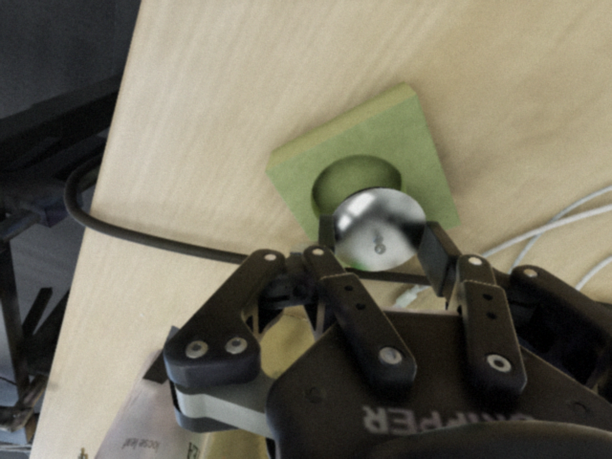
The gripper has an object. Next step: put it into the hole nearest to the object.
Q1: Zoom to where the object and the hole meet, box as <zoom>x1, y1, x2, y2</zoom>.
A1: <zoom>270, 130, 460, 320</zoom>
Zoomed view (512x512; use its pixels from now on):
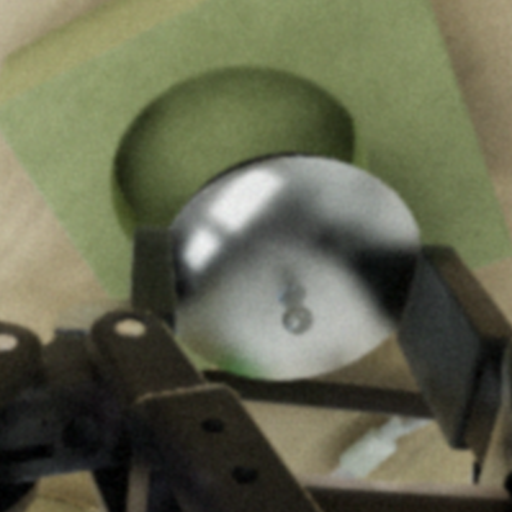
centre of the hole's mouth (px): (237, 186)
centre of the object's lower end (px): (282, 256)
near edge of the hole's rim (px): (213, 69)
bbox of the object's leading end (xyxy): [167, 151, 400, 347]
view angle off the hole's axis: 30°
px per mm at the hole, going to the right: 4.7
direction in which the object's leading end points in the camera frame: [0.05, -0.53, 0.85]
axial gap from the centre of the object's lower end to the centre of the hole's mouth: 20.4 mm
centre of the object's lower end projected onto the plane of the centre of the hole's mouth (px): (270, 204)
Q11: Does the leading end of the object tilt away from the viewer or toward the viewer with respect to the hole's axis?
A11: away
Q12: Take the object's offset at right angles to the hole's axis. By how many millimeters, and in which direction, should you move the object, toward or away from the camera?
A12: 6.1 mm toward the camera
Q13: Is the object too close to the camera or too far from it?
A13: Too far
